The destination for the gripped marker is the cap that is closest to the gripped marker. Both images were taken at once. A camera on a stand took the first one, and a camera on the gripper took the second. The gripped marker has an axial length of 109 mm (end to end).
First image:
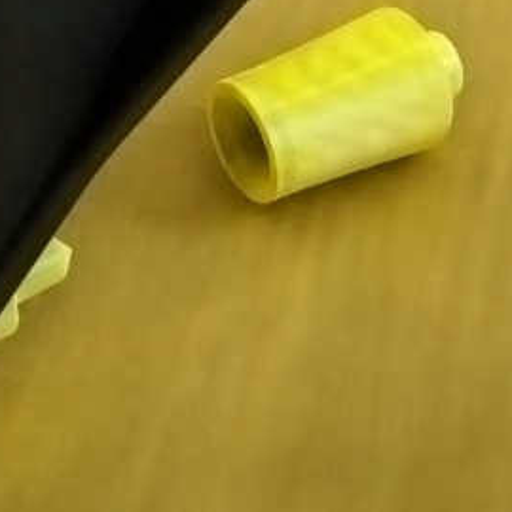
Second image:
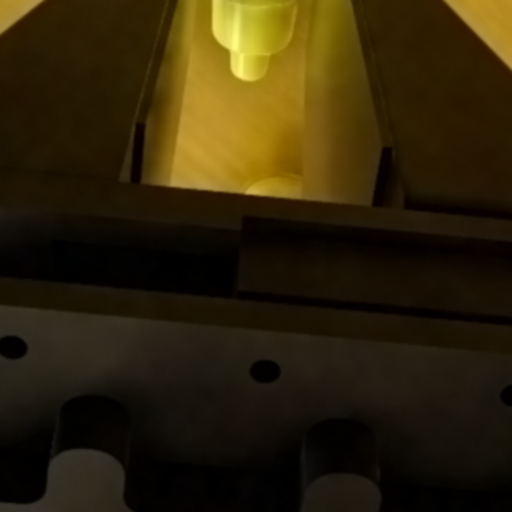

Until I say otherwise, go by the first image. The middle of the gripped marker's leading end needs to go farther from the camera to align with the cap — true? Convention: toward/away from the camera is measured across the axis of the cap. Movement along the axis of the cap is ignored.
Yes
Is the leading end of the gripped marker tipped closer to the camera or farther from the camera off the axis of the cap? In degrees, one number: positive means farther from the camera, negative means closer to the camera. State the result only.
+1
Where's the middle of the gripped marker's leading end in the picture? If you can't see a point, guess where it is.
(71, 248)
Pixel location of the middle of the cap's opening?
(240, 143)
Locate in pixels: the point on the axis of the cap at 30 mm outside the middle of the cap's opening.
(3, 238)
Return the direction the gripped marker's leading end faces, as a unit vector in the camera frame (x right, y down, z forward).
[0.76, -0.35, 0.56]
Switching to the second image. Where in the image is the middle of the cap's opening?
(282, 204)
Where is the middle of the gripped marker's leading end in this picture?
(247, 80)
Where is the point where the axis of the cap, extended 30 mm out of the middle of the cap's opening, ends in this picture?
(303, 55)
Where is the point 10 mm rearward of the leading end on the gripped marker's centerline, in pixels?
(252, 26)
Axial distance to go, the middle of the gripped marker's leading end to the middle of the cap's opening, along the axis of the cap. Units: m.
0.0257 m
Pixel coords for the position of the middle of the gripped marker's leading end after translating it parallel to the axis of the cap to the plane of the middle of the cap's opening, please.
(233, 207)
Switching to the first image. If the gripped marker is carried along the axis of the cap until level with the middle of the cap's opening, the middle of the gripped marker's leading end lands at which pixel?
(276, 164)
